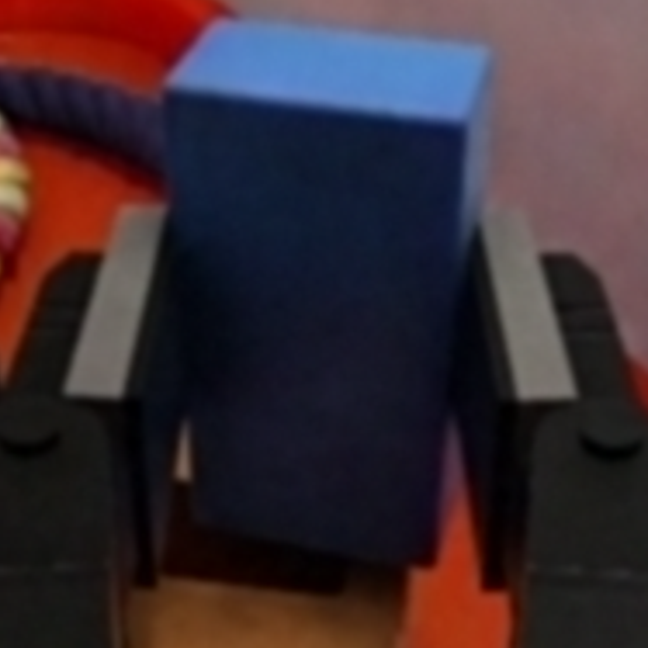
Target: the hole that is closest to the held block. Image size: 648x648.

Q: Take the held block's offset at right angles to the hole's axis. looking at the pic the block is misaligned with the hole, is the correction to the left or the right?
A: to the left
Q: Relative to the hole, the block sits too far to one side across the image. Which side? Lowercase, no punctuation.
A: right
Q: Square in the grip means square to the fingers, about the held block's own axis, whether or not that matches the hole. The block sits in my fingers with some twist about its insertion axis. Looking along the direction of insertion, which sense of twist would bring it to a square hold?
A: Counterclockwise
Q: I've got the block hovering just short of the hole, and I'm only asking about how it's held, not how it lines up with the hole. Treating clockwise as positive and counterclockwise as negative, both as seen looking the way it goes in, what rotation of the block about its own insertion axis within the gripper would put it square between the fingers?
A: -15°
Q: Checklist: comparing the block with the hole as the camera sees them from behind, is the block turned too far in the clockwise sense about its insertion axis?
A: Yes
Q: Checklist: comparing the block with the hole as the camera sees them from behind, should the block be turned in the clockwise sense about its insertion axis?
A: No
